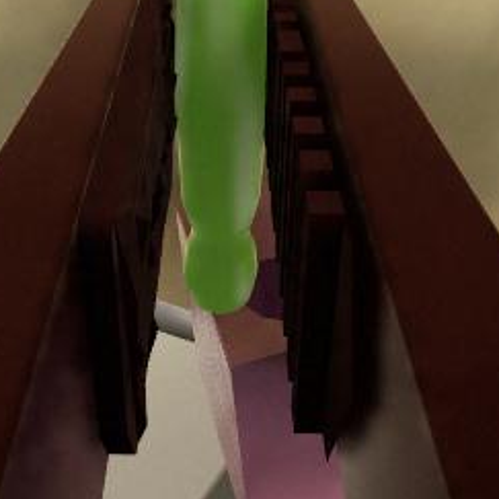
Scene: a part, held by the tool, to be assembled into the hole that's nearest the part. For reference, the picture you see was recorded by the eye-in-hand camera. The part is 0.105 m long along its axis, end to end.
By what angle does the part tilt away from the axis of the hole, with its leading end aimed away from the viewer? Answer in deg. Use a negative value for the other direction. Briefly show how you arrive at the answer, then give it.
If it were straight, the part would be seen about 44° from end-on
It's seen about 43° from end-on
Its back end leans 44 - 43 = 1° toward the viewer, so its leading end points away from the viewer
Answer: +1
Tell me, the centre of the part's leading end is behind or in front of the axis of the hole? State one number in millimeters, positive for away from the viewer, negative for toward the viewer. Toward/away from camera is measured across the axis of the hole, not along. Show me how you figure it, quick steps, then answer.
Leading end at (219, 290), hole at (281, 286)
Gap along the axis ≈ 7.4 mm
Pushed straight in, it lands at (224, 328)
Its miss has a component of 37.1 px toward the viewer
Scale that way ≈ 5.32 px/mm
Offset = 37.1 / 5.32 = 7.0 mm
Answer: -7.0
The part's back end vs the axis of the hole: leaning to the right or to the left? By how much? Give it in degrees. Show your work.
Leading end at (219, 290)
30 mm back along its center line: (221, 108)
If it were straight, that would be at (197, 106)
The difference has a component of 23.8 px to the right
At about 8.33 px/mm, that's 23.8 / 8.33 = 2.9 mm
Its back end leans asin(2.9 / 30) = 6° that way, so its leading end points to the left
Answer: right, 6°
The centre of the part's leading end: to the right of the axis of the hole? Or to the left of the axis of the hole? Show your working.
Leading end at (219, 290), hole at (281, 286)
Gap along the axis ≈ 7.4 mm
Pushed straight in, it lands at (224, 328)
Its miss has a component of 60.3 px to the left
Scale that way ≈ 6.7 px/mm
Offset = 60.3 / 6.7 = 9.0 mm
Answer: left
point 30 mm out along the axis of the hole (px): (270, 120)
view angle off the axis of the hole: 44°
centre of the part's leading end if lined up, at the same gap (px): (278, 250)
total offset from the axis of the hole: 11.4 mm
